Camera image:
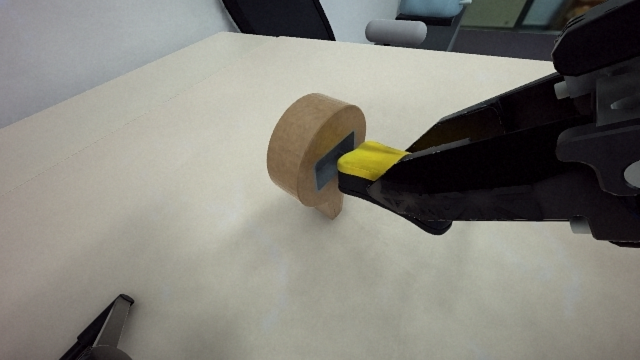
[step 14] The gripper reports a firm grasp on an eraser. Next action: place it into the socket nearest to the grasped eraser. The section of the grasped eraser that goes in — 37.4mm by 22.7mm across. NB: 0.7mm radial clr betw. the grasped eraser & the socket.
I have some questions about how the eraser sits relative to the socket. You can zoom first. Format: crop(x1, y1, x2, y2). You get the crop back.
crop(290, 100, 390, 200)
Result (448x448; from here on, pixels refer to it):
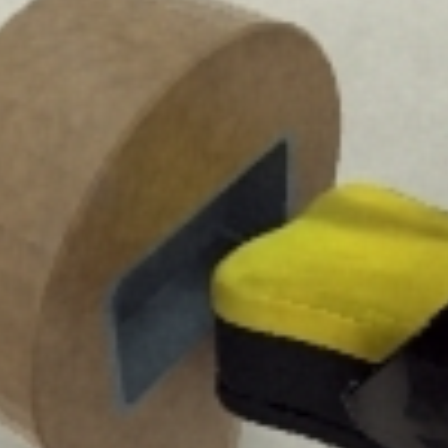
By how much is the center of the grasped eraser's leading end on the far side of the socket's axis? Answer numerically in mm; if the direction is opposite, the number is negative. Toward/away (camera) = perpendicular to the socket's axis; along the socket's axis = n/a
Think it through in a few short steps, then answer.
Leading end at [272, 285], socket at [207, 271]
Gap along the axis ≈ 4.3 mm
Pushed straight in, it lands at [248, 273]
Its miss has a component of 36.9 px farther from the camera
Scale that way ≈ 2.93 px/mm
Offset = 36.9 / 2.93 = 12.6 mm
=> 12.6
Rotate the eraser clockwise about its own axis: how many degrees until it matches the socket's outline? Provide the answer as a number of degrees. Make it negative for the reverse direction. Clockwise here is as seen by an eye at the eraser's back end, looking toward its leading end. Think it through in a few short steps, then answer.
Across its leading end, its midline runs from [270, 218] to [273, 346]
Matched to the socket, that would run from [262, 225] to [280, 339]
So it's rolled about 11° clockwise
=> -11
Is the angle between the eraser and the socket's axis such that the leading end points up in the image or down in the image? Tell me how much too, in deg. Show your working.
Leading end at [272, 285]
20 mm back along its center line: [389, 326]
If it were straight, that would be at [389, 345]
The difference has a component of 16.7 px up in the image
At about 7.26 px/mm, that's 16.7 / 7.26 = 2.3 mm
Its back end leans asin(2.3 / 20) = 7° that way, so its leading end points down in the image
=> down, 7°
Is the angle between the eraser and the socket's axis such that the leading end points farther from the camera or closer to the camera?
farther
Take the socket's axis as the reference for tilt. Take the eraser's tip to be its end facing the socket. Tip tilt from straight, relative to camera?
9° away from the camera.
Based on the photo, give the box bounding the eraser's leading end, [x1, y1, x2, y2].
[200, 178, 332, 395]
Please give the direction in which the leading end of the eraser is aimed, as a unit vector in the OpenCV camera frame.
[-0.72, -0.33, 0.61]
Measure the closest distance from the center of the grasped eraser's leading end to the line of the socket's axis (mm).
12.9 mm
